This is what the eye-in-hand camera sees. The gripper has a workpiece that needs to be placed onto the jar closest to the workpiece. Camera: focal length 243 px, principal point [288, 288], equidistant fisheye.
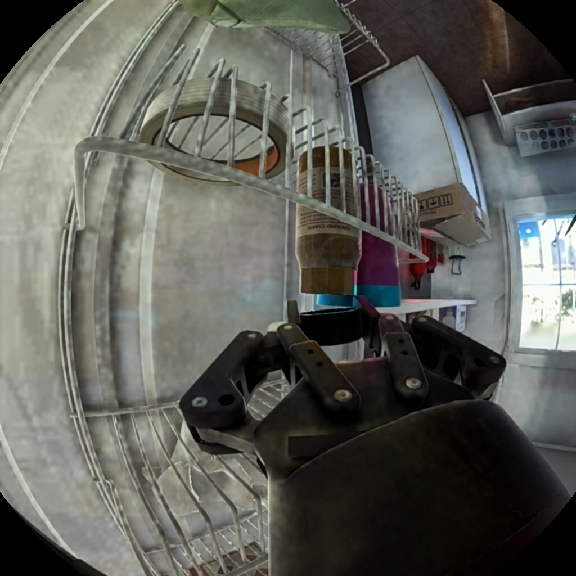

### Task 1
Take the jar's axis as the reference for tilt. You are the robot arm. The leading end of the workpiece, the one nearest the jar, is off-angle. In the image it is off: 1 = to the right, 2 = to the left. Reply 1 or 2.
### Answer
2
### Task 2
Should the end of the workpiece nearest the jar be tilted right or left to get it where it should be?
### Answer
right
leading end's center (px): [328, 310]
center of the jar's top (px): [328, 294]
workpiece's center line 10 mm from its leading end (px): [329, 325]
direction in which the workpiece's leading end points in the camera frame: [-0.09, -0.99, 0.04]
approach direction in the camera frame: [0.03, -1.00, 0.02]
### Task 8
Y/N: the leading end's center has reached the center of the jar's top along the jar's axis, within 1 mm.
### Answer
no
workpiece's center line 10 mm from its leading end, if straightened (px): [327, 325]
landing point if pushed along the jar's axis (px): [328, 294]
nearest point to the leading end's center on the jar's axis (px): [327, 311]
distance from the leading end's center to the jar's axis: 2.1 mm
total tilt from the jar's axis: 7.4 degrees
